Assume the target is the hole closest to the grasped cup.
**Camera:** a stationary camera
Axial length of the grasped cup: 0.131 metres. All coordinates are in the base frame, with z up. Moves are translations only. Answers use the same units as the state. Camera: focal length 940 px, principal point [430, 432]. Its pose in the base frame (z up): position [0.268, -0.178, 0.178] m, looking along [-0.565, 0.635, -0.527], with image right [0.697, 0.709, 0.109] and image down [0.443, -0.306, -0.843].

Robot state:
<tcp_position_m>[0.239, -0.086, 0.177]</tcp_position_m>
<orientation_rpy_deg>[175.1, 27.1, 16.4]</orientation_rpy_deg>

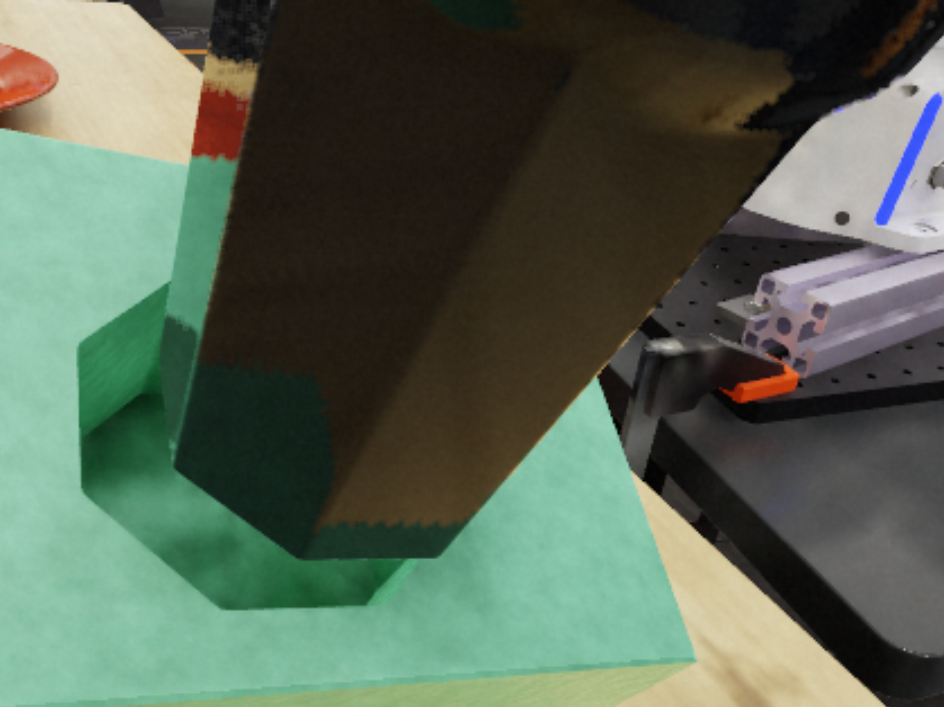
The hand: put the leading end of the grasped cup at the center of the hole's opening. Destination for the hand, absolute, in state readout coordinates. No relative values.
[0.232, -0.091, 0.174]

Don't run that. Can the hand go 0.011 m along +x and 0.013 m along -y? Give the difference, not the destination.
[0.011, -0.013, 0.000]

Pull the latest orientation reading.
[175.1, 27.1, 16.4]
